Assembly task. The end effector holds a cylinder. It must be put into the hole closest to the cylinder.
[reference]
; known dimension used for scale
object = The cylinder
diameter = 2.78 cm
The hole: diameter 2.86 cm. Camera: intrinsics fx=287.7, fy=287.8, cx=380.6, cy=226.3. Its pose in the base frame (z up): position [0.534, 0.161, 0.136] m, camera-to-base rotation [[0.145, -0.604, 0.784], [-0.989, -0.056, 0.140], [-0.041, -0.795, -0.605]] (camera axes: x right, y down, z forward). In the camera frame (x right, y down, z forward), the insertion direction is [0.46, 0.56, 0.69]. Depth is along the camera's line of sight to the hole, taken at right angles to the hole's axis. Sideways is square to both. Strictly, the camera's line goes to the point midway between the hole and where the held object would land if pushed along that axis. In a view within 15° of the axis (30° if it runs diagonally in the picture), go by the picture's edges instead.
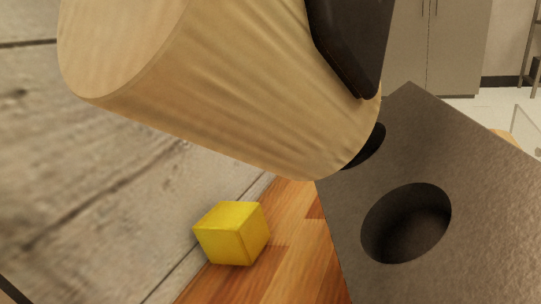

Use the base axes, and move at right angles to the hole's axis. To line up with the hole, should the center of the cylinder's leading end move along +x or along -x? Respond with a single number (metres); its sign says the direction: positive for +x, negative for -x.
+0.003

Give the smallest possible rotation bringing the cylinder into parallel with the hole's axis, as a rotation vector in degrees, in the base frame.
[-1, 26, -12]

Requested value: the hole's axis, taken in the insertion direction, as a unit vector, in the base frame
[0.27, -0.39, -0.88]

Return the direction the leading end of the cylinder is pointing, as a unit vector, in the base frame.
[0.70, -0.28, -0.66]

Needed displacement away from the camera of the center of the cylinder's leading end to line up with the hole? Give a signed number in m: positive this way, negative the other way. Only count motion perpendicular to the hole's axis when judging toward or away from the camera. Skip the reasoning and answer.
+0.002

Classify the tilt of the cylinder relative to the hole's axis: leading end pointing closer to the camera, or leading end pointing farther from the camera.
Farther

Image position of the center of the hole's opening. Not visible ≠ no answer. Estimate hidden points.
(402, 220)

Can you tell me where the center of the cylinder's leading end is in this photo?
(315, 110)

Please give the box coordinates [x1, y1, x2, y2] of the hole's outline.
[360, 182, 451, 264]

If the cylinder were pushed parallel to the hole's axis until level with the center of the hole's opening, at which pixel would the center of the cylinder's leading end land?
(402, 228)

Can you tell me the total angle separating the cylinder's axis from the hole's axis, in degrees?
29.0
